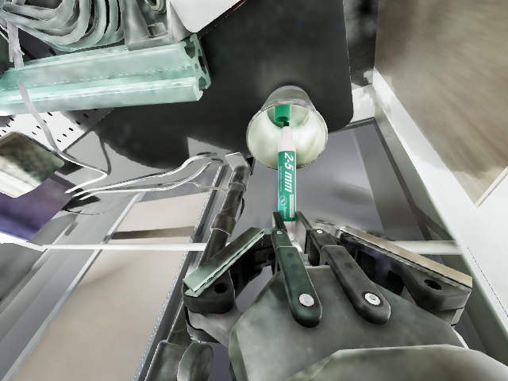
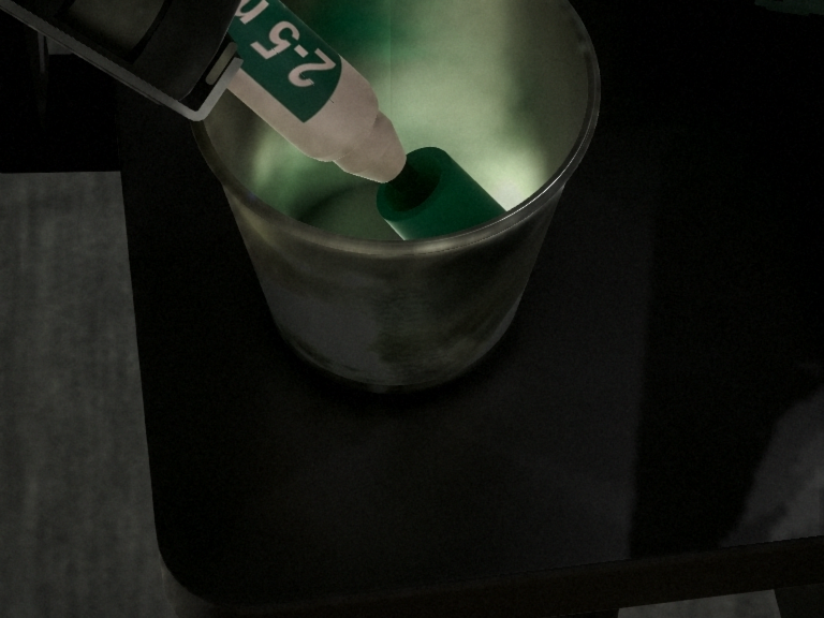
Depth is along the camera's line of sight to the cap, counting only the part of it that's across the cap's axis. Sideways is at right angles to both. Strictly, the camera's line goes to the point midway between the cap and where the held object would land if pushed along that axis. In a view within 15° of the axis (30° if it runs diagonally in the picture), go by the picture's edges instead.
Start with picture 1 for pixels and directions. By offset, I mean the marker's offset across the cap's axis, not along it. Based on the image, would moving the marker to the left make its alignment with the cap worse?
No

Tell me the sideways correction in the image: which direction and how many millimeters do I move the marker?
Left, 3.8 mm

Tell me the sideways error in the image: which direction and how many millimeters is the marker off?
Right, 3.8 mm

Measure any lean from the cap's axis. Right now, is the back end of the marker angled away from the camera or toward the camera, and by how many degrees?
Away from the camera, 4 degrees

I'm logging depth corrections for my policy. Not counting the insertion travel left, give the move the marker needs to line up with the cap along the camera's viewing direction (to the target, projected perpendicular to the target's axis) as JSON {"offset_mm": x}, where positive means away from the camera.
{"offset_mm": 3.9}
